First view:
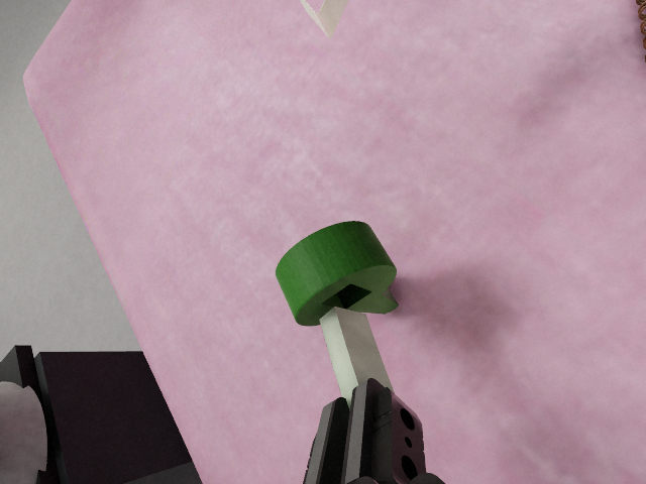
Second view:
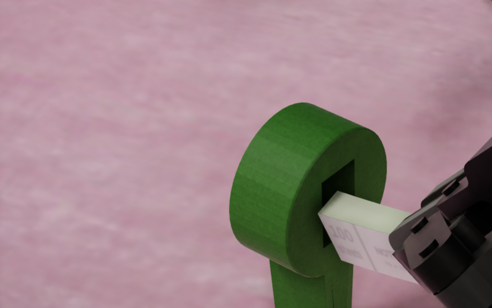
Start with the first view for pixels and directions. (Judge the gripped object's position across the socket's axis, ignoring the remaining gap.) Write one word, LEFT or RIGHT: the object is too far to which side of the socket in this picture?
LEFT

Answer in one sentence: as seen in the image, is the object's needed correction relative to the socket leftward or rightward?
Its needed correction is rightward.

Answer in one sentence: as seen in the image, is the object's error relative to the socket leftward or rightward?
Its error is leftward.

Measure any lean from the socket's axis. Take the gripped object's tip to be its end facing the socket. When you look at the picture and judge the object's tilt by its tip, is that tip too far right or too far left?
The tip is too far right.

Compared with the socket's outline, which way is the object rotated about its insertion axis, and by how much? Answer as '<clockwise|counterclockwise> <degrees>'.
counterclockwise 14

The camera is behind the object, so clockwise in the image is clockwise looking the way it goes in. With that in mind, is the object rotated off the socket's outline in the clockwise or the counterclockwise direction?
It's rotated off in the counterclockwise direction.

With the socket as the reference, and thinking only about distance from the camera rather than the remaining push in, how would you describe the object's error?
Further from the camera than the target

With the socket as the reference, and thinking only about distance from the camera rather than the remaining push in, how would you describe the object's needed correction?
Closer to the camera

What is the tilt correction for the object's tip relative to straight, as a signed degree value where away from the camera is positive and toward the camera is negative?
-12°

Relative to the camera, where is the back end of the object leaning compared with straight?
Toward the camera
